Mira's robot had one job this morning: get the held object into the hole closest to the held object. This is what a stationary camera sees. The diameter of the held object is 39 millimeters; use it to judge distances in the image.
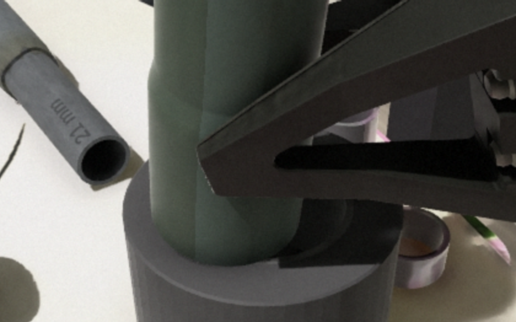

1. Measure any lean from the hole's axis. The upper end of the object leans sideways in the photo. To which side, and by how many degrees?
Right, 4°
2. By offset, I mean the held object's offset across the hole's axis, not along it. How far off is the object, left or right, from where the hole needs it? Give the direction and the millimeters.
10 mm left
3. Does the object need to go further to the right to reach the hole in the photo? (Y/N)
Y
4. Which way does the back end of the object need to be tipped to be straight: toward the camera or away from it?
The back end needs to be tipped away from the camera.
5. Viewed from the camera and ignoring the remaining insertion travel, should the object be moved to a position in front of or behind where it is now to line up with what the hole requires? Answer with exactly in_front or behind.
behind
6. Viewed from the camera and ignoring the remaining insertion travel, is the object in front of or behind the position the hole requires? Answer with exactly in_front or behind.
in_front
